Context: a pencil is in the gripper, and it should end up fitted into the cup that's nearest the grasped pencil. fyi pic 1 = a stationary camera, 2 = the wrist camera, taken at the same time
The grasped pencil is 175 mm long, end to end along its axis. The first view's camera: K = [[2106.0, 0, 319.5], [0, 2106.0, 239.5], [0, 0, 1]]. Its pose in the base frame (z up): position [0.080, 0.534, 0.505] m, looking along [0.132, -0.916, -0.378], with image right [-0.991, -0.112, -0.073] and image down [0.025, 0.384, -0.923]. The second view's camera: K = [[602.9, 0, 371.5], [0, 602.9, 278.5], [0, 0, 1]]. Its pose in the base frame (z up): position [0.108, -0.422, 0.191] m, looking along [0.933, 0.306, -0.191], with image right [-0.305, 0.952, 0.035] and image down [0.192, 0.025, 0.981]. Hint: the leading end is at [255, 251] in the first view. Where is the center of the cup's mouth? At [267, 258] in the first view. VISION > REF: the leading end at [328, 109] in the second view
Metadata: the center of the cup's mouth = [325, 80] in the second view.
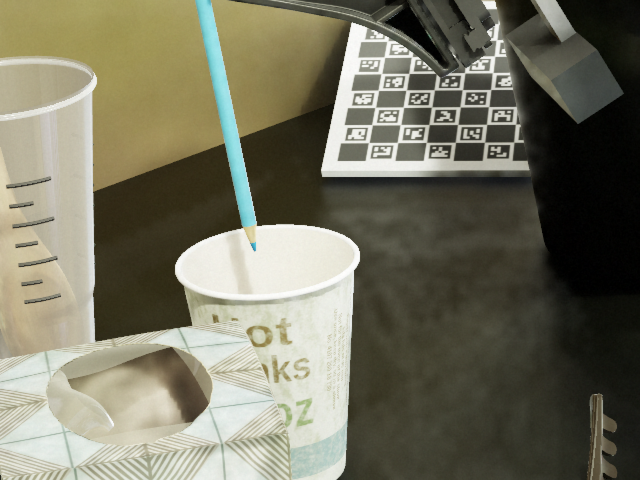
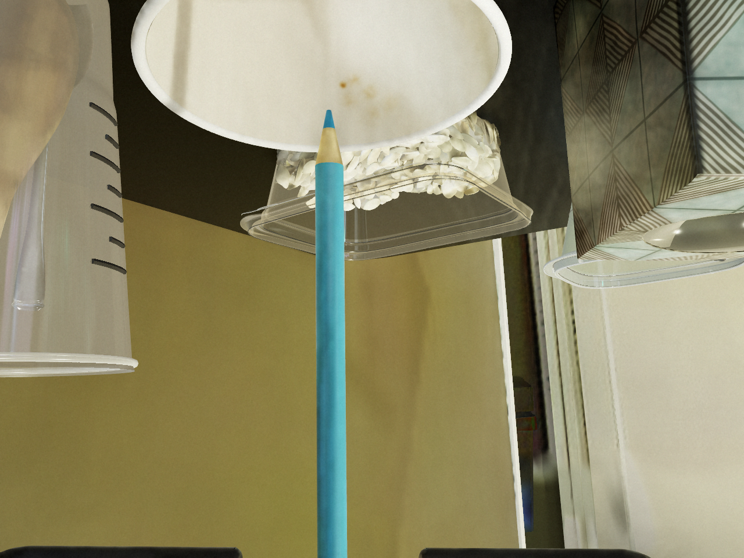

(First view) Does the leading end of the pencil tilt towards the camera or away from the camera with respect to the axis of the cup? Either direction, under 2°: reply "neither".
neither
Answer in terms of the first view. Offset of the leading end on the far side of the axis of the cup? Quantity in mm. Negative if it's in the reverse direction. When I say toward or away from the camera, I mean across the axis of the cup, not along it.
-1.0
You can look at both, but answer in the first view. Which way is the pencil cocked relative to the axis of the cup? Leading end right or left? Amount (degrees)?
Right, 6°
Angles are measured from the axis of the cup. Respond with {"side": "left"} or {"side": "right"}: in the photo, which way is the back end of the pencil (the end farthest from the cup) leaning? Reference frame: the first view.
{"side": "left"}
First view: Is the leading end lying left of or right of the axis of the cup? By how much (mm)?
Left, 5.6 mm
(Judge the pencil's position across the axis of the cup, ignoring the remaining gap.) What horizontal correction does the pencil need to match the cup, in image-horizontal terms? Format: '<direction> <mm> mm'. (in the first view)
right 5.6 mm
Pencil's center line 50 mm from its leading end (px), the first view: [234, 155]
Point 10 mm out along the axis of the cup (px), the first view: [265, 239]
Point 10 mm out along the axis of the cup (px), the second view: [326, 119]
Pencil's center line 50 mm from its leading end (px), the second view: [330, 307]
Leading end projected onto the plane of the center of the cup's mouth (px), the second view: [328, 92]
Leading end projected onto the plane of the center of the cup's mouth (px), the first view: [255, 260]
